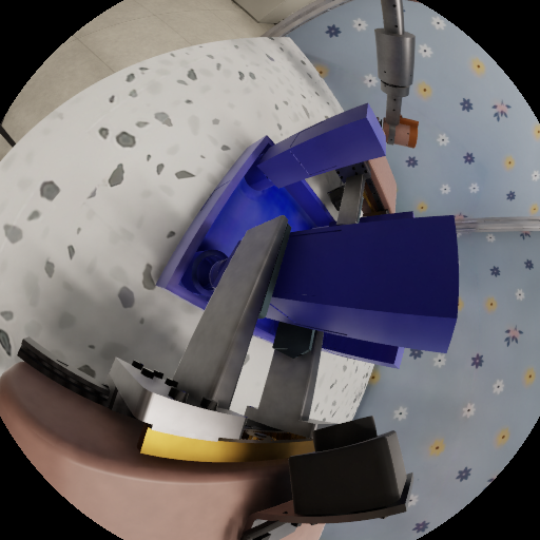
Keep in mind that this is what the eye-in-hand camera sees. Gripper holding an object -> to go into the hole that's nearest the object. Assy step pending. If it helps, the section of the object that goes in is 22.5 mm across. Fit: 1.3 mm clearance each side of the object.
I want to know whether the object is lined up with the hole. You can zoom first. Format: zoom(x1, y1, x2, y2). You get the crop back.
zoom(150, 180, 330, 360)
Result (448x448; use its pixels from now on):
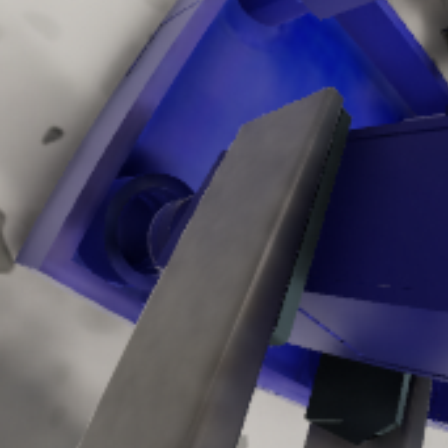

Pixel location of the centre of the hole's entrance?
(158, 232)

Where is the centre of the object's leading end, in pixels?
(180, 239)

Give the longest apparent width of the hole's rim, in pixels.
91 px

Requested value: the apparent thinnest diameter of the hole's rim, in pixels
80 px

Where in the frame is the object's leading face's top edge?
(182, 200)

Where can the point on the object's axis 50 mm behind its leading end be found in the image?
(310, 248)

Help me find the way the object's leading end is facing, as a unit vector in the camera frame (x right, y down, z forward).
[-0.67, -0.01, 0.74]

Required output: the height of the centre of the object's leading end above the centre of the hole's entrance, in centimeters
0.8 cm

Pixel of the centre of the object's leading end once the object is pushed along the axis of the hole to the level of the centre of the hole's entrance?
(165, 238)

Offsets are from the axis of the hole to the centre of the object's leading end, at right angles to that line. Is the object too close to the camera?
No.

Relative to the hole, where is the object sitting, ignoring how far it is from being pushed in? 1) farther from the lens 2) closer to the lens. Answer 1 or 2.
1

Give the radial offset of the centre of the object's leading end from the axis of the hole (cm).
0.3 cm
